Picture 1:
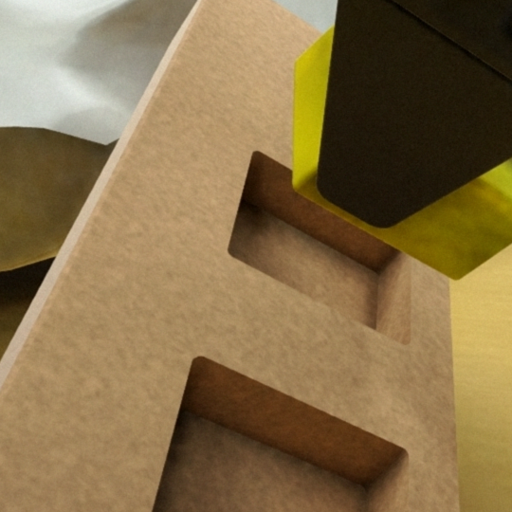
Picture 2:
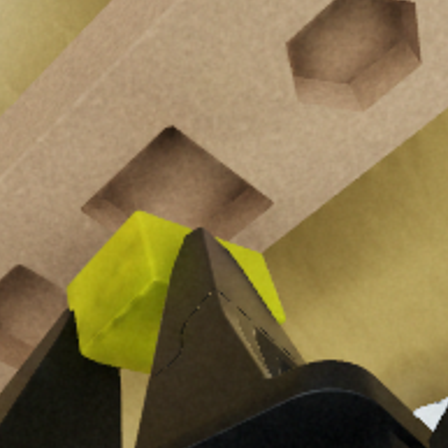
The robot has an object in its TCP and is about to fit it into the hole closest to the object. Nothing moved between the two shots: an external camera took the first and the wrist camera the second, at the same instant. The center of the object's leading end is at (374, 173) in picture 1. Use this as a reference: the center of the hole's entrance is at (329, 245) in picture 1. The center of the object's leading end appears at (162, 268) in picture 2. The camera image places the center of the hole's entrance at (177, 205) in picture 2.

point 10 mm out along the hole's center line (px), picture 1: (363, 206)
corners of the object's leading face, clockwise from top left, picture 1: (291, 61), (441, 160), (457, 285), (286, 191)
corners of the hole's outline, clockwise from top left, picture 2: (76, 209), (170, 123), (276, 202), (183, 277)
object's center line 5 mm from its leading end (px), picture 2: (166, 288)
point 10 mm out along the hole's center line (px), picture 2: (184, 235)
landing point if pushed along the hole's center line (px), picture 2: (151, 210)
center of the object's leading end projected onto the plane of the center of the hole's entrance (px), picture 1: (308, 251)
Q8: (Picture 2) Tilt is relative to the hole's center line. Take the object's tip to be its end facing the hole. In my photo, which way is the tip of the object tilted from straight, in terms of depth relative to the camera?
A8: Toward the camera
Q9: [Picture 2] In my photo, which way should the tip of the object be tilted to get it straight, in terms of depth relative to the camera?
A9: Away from the camera
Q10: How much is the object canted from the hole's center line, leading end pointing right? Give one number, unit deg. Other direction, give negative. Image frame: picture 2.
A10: 0
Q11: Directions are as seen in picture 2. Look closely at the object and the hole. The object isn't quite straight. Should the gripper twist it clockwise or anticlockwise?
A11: clockwise
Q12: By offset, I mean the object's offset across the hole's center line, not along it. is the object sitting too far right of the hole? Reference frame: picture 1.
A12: no
